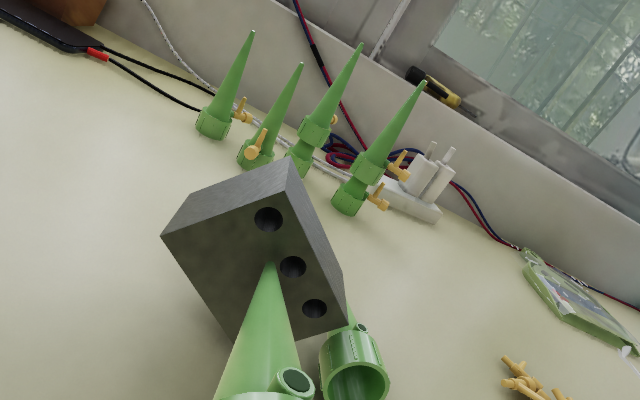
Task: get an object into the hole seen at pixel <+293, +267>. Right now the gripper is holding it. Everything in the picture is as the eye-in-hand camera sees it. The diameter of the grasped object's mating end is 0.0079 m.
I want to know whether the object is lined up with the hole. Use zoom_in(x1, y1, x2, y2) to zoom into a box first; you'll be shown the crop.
zoom_in(210, 210, 350, 350)
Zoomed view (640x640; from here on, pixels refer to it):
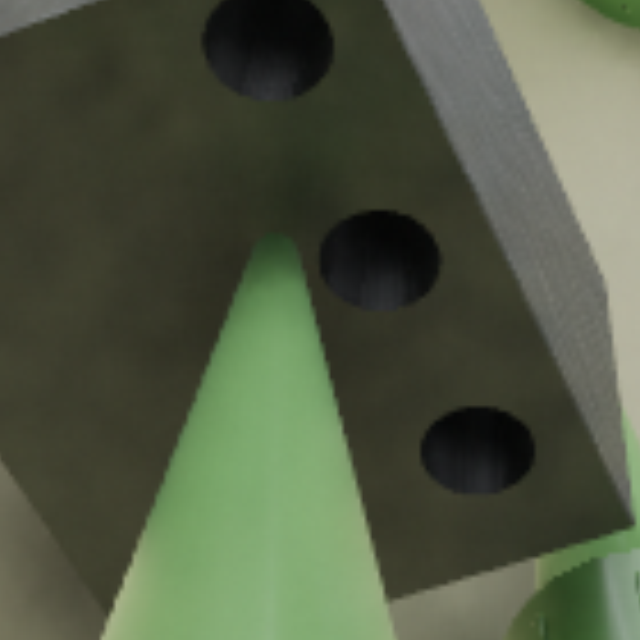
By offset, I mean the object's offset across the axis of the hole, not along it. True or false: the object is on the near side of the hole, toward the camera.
True
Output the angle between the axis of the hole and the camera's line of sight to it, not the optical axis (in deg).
36.2
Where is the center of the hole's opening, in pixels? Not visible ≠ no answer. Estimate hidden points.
(379, 261)
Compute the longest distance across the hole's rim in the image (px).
123
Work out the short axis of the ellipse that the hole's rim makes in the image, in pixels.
100
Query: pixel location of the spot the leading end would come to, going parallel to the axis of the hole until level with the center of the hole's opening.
(278, 234)
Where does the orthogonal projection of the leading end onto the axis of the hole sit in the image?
(378, 277)
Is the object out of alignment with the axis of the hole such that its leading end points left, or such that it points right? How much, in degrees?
3.0° left
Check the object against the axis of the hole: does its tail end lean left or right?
right
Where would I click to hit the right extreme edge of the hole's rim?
(440, 268)
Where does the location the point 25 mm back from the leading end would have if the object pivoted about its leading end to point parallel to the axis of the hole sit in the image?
(238, 464)
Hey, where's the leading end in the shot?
(275, 250)
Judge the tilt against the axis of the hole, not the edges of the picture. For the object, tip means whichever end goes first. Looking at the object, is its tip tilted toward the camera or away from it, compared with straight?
away
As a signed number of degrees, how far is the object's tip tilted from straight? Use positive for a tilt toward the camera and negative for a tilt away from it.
-13.7°
